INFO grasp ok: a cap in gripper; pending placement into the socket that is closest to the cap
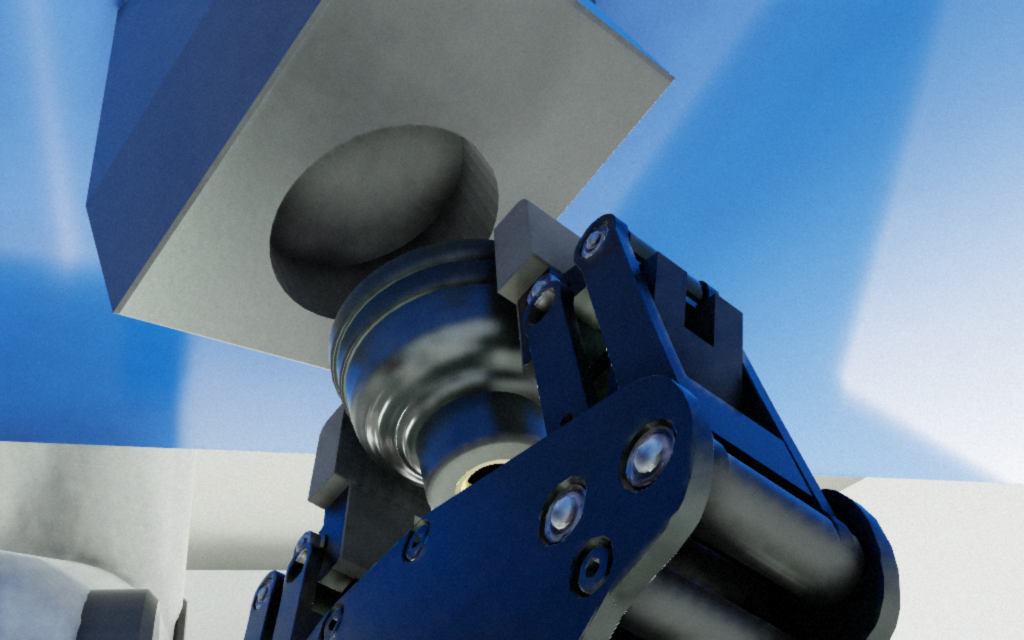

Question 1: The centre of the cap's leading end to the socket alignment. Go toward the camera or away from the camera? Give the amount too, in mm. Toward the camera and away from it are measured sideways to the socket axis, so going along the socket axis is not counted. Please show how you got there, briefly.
Leading end at [456, 339], socket at [389, 230]
Gap along the axis ≈ 31.2 mm
Pushed straight in, it lands at [390, 226]
Its miss has a component of 2.4 px toward the camera
Scale that way ≈ 4.03 px/mm
Offset = 2.4 / 4.03 = 0.6 mm
So: away, 0.6 mm
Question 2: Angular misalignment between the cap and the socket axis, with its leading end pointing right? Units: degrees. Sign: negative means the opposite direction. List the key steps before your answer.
Leading end at [456, 339]
20 mm back along its center line: [479, 428]
If it were straight, that would be at [508, 427]
The difference has a component of 25.0 px left
At about 6.71 px/mm, that's 25.0 / 6.71 = 3.7 mm
Its rear end leans asin(3.7 / 20) = 11° that way, so its leading end points right
So: 11
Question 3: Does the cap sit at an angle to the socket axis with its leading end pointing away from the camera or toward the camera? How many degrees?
away, 8 deg
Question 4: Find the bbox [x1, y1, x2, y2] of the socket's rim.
[270, 124, 498, 320]
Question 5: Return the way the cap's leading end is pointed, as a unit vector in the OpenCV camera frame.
[-0.22, -0.65, 0.73]
